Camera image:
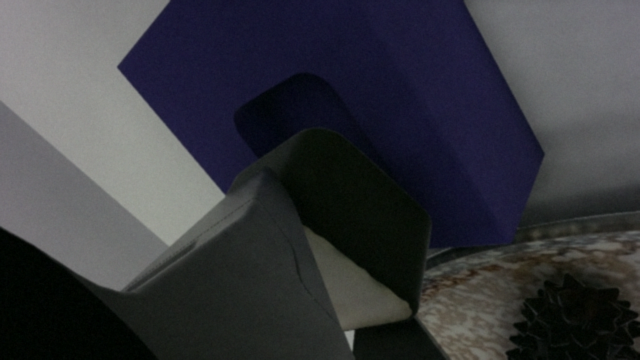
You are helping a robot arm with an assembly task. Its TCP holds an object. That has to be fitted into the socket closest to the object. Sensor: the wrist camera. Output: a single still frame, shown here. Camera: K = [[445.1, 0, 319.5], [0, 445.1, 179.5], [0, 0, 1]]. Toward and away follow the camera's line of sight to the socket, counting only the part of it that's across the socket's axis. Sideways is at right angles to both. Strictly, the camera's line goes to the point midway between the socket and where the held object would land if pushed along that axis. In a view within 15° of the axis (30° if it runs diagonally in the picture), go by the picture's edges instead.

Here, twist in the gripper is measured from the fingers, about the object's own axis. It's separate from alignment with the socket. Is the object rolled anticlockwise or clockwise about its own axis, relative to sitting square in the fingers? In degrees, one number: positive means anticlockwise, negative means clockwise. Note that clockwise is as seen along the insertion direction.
6

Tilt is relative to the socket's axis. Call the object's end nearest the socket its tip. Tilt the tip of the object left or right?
Right

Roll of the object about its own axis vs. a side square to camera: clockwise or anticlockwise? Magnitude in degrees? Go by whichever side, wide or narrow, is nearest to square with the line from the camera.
Clockwise, 31°

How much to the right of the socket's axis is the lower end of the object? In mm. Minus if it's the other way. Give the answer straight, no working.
11

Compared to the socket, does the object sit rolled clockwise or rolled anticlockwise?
Anticlockwise

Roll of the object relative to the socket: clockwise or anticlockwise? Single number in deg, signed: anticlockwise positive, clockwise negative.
5
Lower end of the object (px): (330, 201)
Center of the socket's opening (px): (312, 158)
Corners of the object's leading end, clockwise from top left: (225, 180), (323, 112), (446, 225), (334, 261)
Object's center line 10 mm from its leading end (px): (318, 233)
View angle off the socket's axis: 53°
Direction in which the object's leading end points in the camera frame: [0.28, -0.73, 0.63]
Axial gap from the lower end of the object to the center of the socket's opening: 9 mm
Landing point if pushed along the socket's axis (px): (347, 178)
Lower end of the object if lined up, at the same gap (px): (294, 179)
